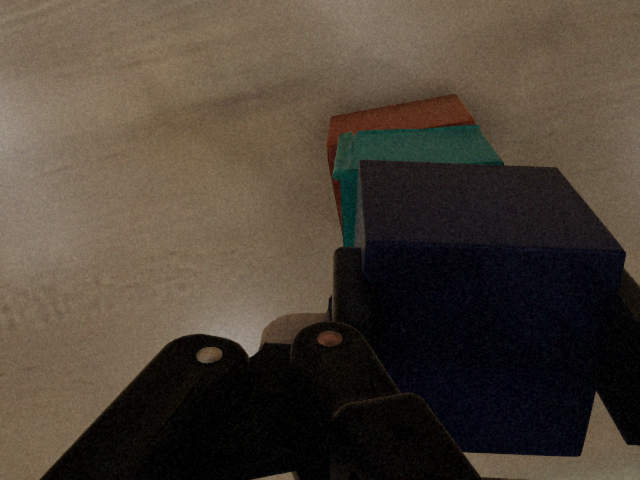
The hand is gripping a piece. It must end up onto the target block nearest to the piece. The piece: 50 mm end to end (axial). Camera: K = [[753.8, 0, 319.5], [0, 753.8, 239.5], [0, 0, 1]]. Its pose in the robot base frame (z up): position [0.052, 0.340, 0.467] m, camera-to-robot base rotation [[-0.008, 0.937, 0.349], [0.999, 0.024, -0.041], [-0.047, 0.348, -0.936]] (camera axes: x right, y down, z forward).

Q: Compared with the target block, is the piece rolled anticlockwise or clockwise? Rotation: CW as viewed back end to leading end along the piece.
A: Clockwise
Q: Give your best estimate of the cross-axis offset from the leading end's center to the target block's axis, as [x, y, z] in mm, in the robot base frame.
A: [2.1, -6.4, 0.0]
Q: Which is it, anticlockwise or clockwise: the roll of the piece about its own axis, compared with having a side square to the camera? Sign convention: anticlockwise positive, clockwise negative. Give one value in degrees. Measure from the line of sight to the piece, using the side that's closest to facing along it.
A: -21
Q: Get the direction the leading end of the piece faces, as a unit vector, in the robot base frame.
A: [-0.07, -0.02, -1.00]
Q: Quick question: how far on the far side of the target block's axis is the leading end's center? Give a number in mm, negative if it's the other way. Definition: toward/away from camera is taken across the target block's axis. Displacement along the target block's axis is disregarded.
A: 0
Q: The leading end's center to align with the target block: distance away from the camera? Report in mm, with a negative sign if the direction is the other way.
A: 0
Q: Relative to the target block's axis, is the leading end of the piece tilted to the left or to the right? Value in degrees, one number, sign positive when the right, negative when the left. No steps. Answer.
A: 0
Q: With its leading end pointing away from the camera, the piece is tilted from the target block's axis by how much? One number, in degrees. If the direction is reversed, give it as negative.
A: -4
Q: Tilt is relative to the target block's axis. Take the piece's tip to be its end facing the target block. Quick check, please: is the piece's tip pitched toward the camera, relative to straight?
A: Yes
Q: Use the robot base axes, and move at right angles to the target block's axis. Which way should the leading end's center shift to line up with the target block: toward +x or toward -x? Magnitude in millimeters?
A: +x, 2 mm
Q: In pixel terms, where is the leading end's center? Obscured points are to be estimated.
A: (448, 252)
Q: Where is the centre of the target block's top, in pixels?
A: (419, 242)
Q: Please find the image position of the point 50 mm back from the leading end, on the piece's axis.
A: (479, 358)
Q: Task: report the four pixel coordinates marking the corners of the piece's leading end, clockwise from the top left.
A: (358, 158), (558, 166), (528, 336), (349, 328)
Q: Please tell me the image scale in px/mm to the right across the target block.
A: 3.6
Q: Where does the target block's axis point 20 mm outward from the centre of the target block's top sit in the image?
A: (425, 270)
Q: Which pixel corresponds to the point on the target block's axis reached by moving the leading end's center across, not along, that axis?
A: (423, 258)
